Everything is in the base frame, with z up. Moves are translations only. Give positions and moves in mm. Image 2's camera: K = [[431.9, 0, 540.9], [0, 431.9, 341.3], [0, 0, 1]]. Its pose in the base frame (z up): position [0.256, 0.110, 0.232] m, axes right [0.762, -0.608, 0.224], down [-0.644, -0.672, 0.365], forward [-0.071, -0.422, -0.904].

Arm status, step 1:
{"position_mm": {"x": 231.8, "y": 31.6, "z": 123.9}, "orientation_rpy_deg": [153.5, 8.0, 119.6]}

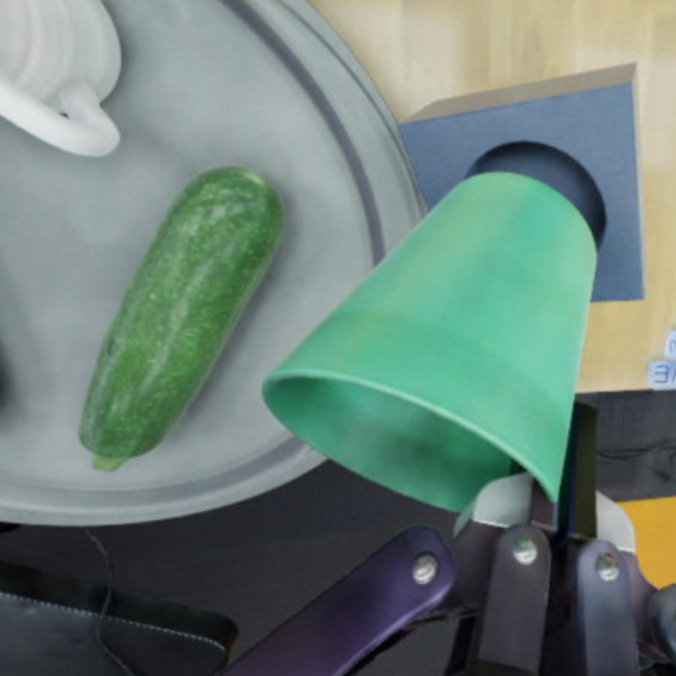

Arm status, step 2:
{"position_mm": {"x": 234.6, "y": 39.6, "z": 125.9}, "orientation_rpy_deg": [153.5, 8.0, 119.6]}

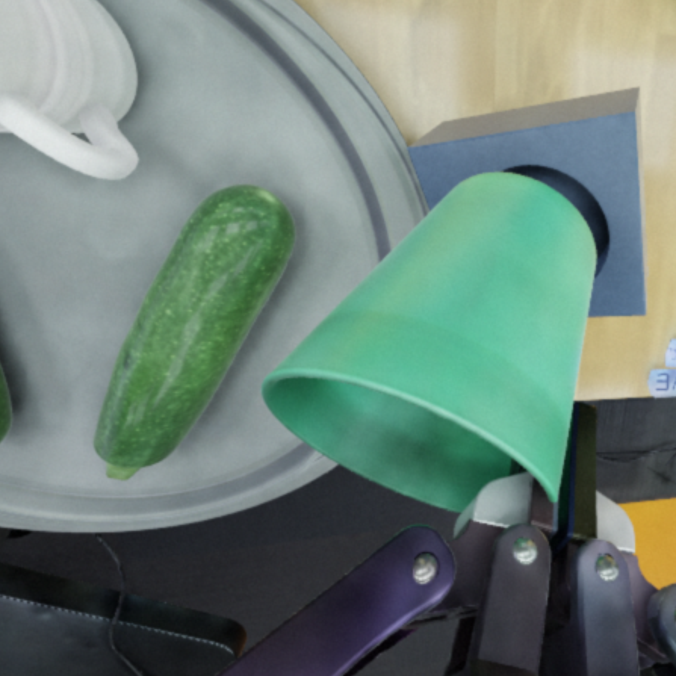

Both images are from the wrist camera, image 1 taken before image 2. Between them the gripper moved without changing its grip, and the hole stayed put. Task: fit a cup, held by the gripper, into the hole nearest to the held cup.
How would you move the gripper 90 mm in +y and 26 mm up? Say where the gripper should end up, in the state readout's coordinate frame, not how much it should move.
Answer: {"x": 234.6, "y": 129.6, "z": 151.9}
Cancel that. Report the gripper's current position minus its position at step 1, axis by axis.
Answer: {"x": 2.8, "y": 8.0, "z": 2.0}
